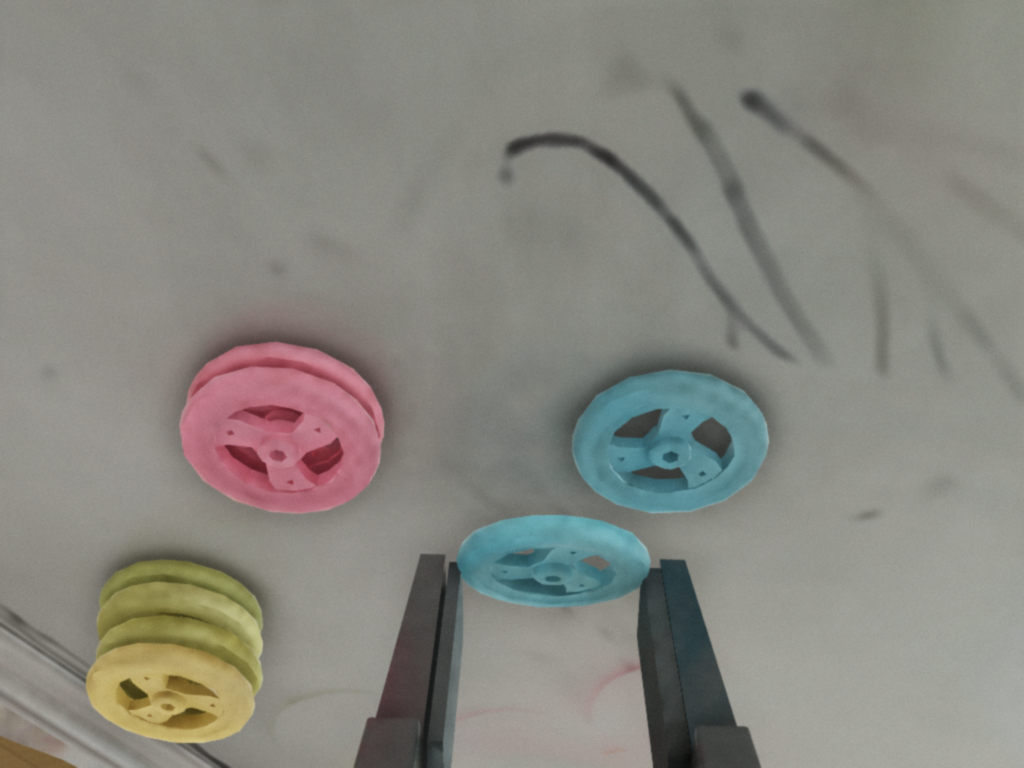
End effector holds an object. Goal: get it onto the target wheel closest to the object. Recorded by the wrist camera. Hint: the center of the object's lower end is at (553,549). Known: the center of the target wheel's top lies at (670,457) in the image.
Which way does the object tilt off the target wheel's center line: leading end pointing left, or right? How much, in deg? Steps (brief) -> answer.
Leading end at (553,549)
10 mm back along its center line: (552,609)
If it were straight, that would be at (552,601)
The difference has a component of 1.0 px left
At about 6.47 px/mm, that's 1.0 / 6.47 = 0.2 mm
Its rear end leans asin(0.2 / 10) = 1° that way, so its leading end points right
So: Right, 1°
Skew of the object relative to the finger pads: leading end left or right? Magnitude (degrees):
0°
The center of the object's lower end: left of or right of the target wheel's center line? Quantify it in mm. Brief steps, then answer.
Leading end at (553,549), target wheel at (670,457)
Gap along the axis ≈ 7.9 mm
Pushed straight on, it lands at (553,511)
Its miss has a component of 117.8 px left
Scale that way ≈ 6.26 px/mm
Offset = 117.8 / 6.26 = 18.8 mm
So: Left, 18.8 mm
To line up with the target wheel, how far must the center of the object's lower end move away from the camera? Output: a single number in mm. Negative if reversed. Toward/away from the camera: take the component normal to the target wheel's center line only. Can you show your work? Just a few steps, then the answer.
Leading end at (553,549), target wheel at (670,457)
Gap along the axis ≈ 7.9 mm
Pushed straight on, it lands at (553,511)
Its miss has a component of 50.9 px farther from the camera
Scale that way ≈ 4.07 px/mm
Offset = 50.9 / 4.07 = 12.5 mm
So: -12.5
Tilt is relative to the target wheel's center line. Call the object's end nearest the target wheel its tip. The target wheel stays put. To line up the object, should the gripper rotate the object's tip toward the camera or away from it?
Rotate the tip 14° away from the camera.
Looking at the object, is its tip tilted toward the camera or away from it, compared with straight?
toward
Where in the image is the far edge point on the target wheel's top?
(668,517)
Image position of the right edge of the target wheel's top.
(767,454)
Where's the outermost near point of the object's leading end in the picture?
(547,509)
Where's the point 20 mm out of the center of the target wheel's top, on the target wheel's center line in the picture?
(678,561)
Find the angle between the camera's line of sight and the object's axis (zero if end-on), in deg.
67°
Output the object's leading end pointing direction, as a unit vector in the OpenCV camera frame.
[0.03, -0.85, 0.52]
